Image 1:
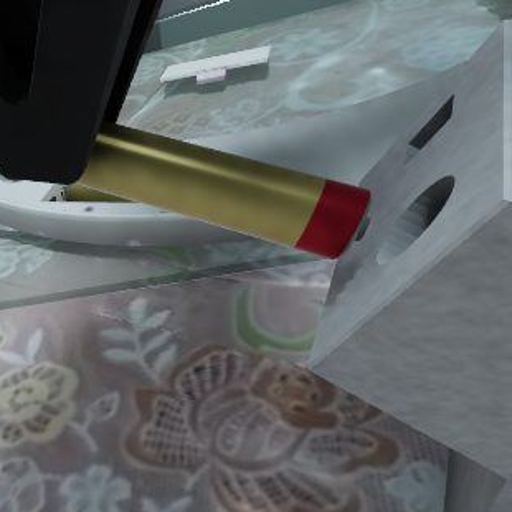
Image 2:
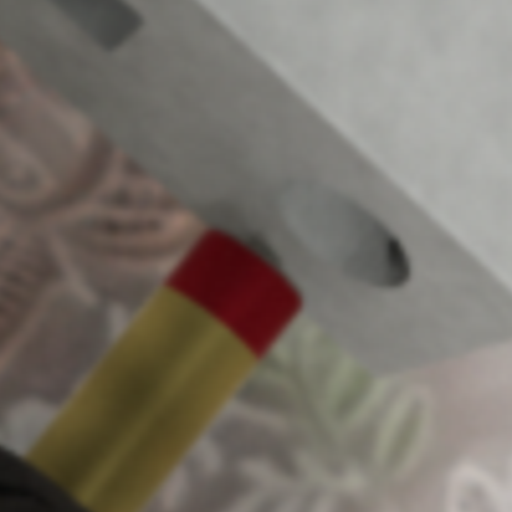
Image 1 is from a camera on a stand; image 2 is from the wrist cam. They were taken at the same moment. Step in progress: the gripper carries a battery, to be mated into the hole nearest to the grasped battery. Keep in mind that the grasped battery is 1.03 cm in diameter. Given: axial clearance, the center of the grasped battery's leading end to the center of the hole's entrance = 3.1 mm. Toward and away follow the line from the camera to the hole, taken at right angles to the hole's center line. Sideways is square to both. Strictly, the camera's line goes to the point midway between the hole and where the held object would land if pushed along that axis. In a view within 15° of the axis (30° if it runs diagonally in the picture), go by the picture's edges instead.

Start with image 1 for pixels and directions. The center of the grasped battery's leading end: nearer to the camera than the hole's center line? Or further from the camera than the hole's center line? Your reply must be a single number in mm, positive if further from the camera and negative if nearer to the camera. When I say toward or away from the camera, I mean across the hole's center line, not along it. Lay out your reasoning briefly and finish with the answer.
Image 1: leading end at (364, 229), hole at (413, 221)
Image 2: leading end at (267, 251), hole at (342, 234)
Let g be the gap along the axis, d the offset away from image 1's camera, and s the offset downward in image 1
s ≈ 3.5 mm
In image 1 it looks 4.3 mm out along the axis: 0.96 g + 0.28 d - 0.01 s = 4.3
In image 2 it looks -4.1 mm across the axis (right is positive): -0.97 d + 0.23 s = -4.1
Solving: g = 3.0 mm, d = 5.1 mm
So: 5.1

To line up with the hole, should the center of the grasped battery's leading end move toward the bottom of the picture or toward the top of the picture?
up

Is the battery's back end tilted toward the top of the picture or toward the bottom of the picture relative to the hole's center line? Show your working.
Leading end at (364, 229)
30 mm back along its center line: (163, 173)
If it were straight, that would be at (179, 135)
The difference has a component of 41.6 px toward the bottom of the picture
At about 7.27 px/mm, that's 41.6 / 7.27 = 5.7 mm
Its back end leans asin(5.7 / 30) = 11° that way, so its leading end points toward the top of the picture
So: down

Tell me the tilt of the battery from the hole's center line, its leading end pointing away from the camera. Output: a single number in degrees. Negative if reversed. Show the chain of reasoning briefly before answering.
If it were straight, the battery would be seen about 76° from end-on
It's seen about 81° from end-on
Its back end leans 81 - 76 = 5° further from the camera, so its leading end points nearer to the camera
So: -5

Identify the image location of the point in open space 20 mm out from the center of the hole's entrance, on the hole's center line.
(276, 152)

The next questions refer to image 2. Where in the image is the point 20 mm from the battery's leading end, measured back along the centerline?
(115, 442)

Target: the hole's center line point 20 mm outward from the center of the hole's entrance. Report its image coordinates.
(198, 424)

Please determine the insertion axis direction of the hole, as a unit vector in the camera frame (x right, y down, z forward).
[0.58, -0.76, 0.30]

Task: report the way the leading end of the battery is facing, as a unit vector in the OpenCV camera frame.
[0.62, -0.78, 0.11]

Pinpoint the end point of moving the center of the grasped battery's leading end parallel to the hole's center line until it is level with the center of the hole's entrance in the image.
(288, 223)

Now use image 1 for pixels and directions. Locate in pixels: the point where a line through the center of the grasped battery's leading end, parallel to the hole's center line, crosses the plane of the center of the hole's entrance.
(384, 239)
